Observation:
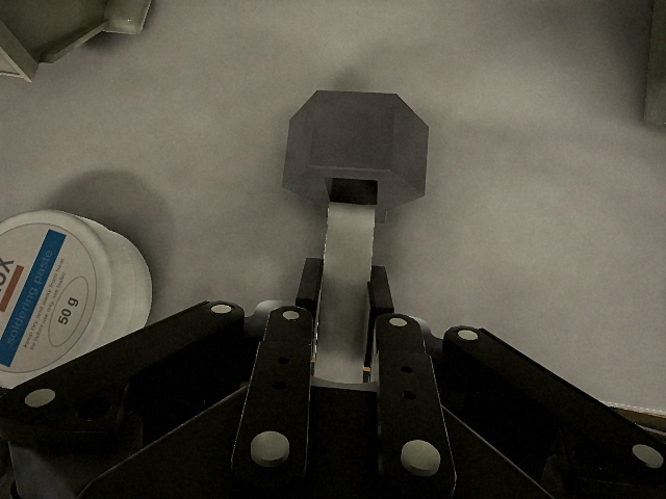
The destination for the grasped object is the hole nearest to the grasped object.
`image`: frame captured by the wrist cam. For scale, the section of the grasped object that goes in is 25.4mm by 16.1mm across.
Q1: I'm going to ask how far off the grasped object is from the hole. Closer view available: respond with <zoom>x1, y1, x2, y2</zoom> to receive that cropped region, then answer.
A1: <zoom>160, 110, 500, 450</zoom>
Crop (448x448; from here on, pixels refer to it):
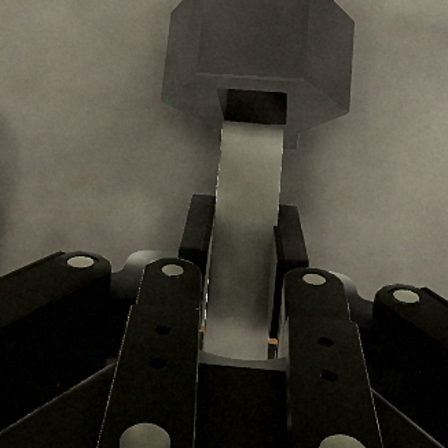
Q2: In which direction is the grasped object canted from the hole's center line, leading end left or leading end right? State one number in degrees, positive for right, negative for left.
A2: 0
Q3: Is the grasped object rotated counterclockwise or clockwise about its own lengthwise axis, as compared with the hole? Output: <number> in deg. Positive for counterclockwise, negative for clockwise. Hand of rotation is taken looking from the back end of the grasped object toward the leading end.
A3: -6
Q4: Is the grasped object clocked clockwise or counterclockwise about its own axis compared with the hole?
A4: clockwise
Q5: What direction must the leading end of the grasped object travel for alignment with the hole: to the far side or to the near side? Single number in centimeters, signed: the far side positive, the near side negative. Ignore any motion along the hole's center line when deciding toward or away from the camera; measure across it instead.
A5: -1.31
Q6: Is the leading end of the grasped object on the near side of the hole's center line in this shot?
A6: no
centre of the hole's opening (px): [253, 107]
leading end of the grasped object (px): [251, 131]
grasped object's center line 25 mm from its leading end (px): [243, 221]
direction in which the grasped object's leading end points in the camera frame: [0.09, -0.98, 0.18]
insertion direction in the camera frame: [0.09, -0.98, 0.19]
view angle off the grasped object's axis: 75°
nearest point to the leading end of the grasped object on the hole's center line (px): [252, 117]
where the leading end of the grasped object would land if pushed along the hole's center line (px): [251, 122]
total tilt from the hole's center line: 1°
